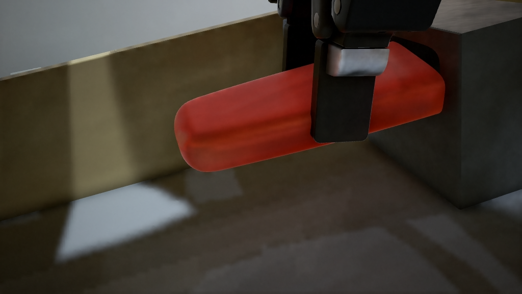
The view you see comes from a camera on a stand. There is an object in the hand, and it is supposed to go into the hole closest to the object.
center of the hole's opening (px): (408, 63)
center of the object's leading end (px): (414, 75)
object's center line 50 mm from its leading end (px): (308, 105)
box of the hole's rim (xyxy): [382, 35, 440, 95]
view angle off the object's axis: 61°
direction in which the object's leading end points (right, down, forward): [0.95, -0.28, 0.14]
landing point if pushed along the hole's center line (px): (415, 74)
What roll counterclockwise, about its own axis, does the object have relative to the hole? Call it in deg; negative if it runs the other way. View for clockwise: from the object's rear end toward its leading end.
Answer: -12
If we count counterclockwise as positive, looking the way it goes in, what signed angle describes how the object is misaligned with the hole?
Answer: -12°
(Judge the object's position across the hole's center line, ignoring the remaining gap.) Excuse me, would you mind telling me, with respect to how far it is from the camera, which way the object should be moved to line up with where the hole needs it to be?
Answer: Farther from the camera
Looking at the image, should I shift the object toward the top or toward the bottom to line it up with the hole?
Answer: Shift it toward the top of the image.
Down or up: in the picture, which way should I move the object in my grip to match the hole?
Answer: up
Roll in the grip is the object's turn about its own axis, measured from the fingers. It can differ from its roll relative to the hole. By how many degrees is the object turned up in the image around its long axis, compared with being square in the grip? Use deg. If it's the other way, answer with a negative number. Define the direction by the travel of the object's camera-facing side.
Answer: -12
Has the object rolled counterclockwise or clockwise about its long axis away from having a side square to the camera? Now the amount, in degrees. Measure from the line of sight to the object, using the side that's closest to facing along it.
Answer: clockwise, 34°
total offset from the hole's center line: 6.6 mm
